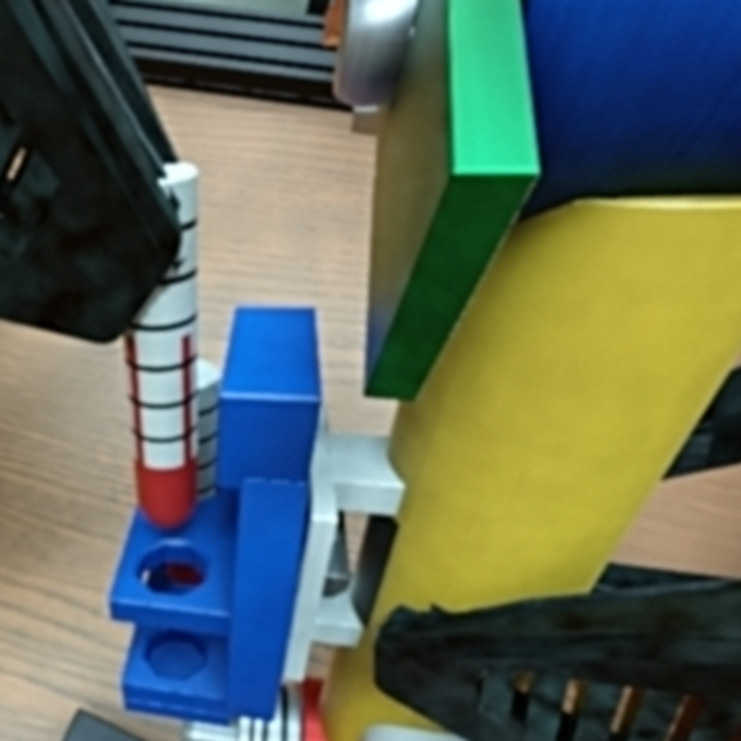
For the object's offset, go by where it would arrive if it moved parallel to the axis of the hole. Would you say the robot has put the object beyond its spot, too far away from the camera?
Yes
